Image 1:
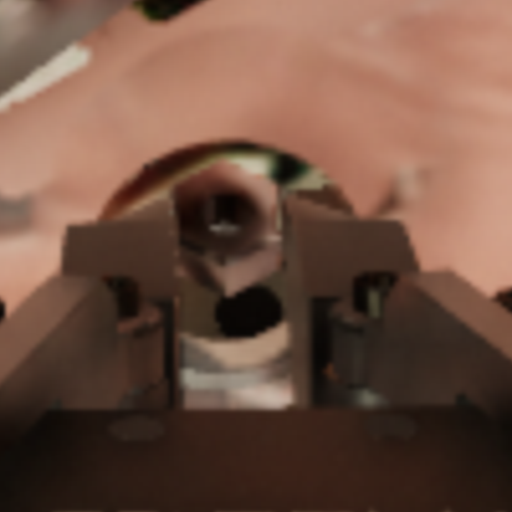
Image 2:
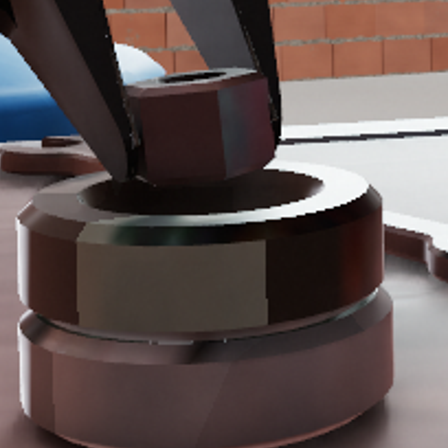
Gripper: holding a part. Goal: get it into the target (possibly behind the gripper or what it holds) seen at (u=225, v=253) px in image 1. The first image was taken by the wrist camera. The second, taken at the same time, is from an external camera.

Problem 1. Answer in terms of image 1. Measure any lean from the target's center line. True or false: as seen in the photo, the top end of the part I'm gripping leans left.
False

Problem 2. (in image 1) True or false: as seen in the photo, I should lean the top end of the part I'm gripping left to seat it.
True

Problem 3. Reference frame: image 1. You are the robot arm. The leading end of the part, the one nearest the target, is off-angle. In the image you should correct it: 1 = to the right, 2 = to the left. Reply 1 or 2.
1

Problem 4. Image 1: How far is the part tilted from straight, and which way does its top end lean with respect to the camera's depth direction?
2.6 degrees, top end toward the camera

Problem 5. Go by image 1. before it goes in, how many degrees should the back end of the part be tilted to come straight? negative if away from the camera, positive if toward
-2.6°

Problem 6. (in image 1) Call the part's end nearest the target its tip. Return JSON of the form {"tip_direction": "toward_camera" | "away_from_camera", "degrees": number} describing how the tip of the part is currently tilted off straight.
{"tip_direction": "away_from_camera", "degrees": 2.6}
